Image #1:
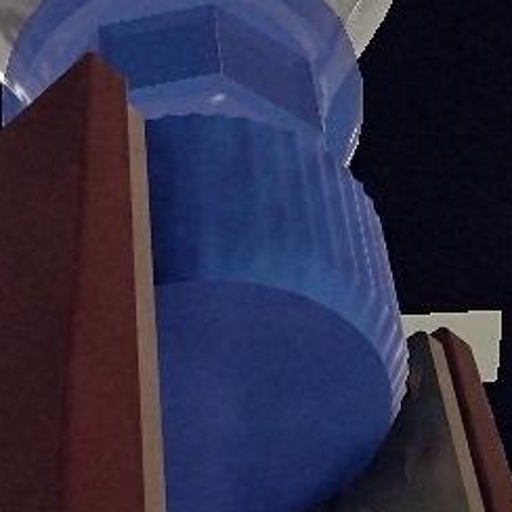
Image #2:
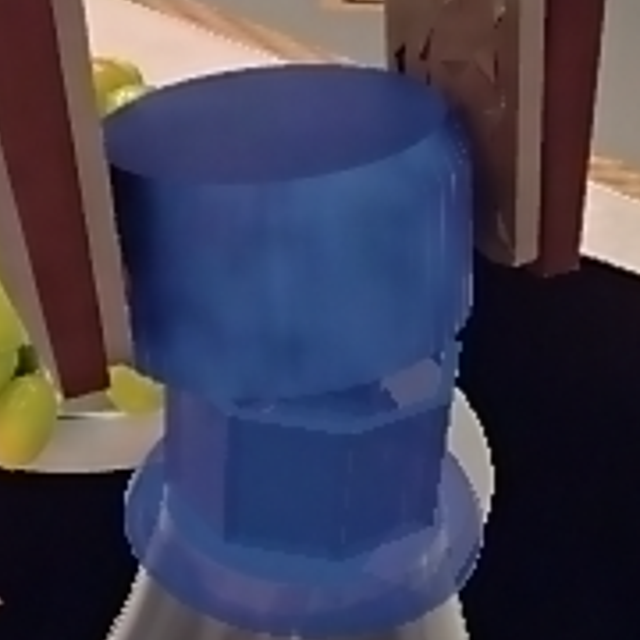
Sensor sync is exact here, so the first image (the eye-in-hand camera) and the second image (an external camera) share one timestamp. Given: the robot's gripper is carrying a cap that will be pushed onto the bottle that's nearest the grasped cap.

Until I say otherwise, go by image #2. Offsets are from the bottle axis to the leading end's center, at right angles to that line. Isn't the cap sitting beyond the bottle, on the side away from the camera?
Yes

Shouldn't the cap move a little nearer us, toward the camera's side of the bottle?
Yes

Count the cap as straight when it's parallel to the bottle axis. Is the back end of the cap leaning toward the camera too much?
No

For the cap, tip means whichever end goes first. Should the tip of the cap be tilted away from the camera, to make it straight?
Yes

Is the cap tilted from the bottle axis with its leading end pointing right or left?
right

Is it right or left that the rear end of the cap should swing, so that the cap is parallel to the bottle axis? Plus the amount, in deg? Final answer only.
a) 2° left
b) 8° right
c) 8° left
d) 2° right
b
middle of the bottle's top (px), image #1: (188,210)
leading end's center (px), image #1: (191,266)
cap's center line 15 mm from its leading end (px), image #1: (202,408)
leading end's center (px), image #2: (285,305)
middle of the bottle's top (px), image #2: (316,351)
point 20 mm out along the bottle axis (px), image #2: (334,121)
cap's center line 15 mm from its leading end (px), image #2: (269,130)
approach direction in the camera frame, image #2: [-0.05, 0.84, 0.54]
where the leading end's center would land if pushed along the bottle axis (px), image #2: (283,343)
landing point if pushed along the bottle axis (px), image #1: (190,241)
